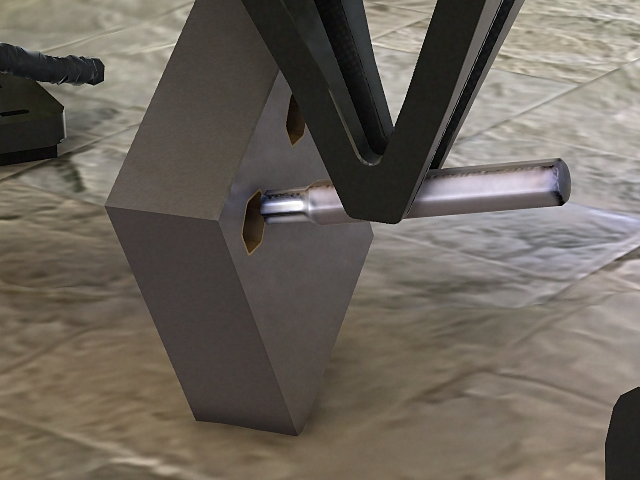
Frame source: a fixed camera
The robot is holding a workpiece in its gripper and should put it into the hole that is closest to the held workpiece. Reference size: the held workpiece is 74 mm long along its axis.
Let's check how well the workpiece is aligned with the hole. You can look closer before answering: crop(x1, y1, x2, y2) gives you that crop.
crop(210, 100, 380, 270)
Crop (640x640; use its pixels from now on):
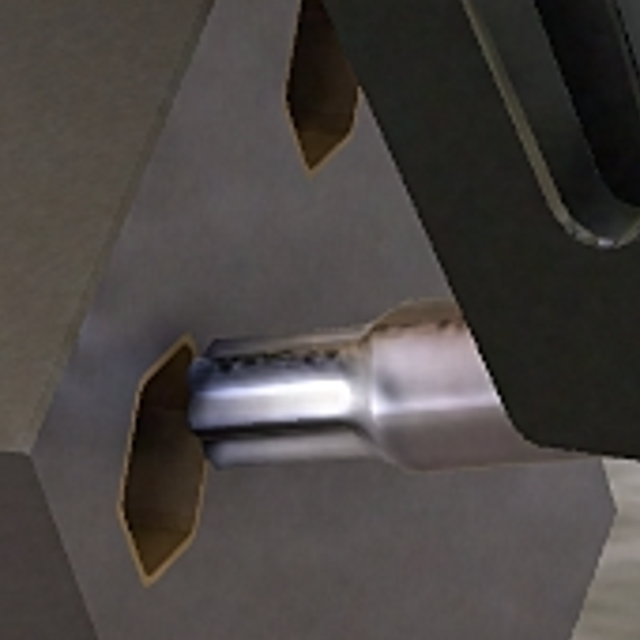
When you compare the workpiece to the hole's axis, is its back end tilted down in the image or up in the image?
Up
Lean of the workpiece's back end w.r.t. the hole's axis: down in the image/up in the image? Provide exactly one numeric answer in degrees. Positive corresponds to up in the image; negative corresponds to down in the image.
11
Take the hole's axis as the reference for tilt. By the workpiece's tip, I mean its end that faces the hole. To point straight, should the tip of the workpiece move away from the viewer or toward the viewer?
toward
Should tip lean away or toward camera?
toward
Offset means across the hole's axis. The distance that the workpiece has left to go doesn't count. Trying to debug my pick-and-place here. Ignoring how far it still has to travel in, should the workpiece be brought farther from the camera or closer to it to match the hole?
Closer
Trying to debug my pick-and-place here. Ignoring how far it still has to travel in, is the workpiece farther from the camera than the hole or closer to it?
Farther
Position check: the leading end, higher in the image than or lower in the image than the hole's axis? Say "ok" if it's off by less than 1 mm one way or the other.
Higher
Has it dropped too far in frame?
No
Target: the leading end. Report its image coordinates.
(208, 405)
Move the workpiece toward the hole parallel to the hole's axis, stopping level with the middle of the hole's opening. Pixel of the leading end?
(193, 403)
